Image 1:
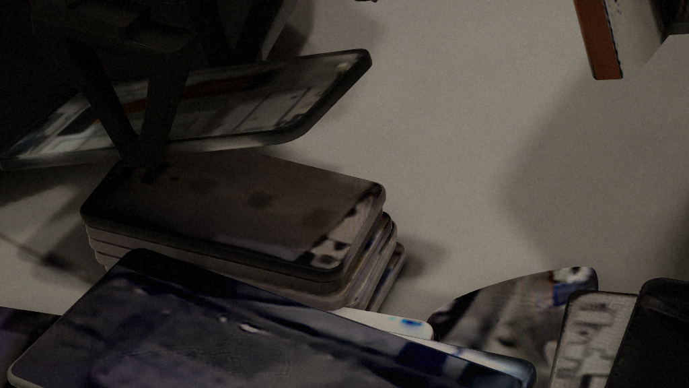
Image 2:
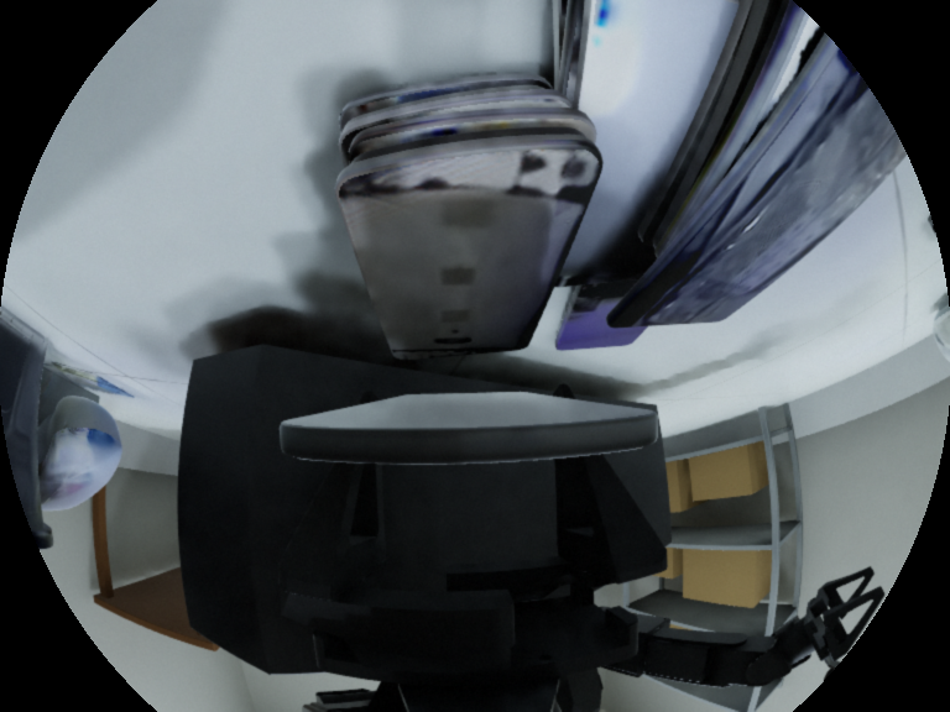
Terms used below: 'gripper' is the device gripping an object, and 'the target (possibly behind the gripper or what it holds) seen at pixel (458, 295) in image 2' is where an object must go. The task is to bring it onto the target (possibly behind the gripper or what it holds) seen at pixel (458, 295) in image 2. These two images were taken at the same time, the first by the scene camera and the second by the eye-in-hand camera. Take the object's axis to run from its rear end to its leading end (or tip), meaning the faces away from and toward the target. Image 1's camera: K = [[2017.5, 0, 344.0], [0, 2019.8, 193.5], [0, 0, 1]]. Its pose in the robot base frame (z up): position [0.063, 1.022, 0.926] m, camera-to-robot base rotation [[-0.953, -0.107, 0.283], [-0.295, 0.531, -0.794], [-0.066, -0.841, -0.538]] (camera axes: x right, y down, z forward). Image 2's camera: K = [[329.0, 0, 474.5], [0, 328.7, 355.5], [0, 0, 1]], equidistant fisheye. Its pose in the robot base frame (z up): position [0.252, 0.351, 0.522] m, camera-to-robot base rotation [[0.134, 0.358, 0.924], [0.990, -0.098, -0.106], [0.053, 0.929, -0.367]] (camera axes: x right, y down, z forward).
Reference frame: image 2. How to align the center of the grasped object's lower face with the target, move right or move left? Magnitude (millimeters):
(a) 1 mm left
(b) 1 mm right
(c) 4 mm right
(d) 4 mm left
a
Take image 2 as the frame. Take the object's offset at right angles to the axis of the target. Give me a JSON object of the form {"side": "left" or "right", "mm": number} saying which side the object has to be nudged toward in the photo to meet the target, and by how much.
{"side": "left", "mm": 1}
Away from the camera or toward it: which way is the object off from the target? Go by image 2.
away
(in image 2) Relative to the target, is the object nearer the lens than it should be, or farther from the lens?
Farther
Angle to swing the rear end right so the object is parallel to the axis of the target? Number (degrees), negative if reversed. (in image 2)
1
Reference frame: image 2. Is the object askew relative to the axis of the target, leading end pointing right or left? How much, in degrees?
right, 1 degree
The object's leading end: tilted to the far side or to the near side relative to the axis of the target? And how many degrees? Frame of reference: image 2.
near side, 17 degrees
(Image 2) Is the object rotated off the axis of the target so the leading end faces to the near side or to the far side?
near side
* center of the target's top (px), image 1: (234, 195)
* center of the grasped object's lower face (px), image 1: (182, 116)
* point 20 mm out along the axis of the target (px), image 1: (230, 156)
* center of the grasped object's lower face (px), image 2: (466, 399)
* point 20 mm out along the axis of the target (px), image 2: (460, 342)
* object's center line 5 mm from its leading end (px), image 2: (466, 412)
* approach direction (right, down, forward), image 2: [-0.05, -0.93, 0.37]
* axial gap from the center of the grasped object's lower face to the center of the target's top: 36 mm
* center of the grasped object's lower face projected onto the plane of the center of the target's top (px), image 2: (462, 320)
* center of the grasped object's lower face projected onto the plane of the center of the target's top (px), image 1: (191, 187)
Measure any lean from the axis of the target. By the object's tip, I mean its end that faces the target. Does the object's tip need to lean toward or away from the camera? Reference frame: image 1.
It needs to lean away from the camera.
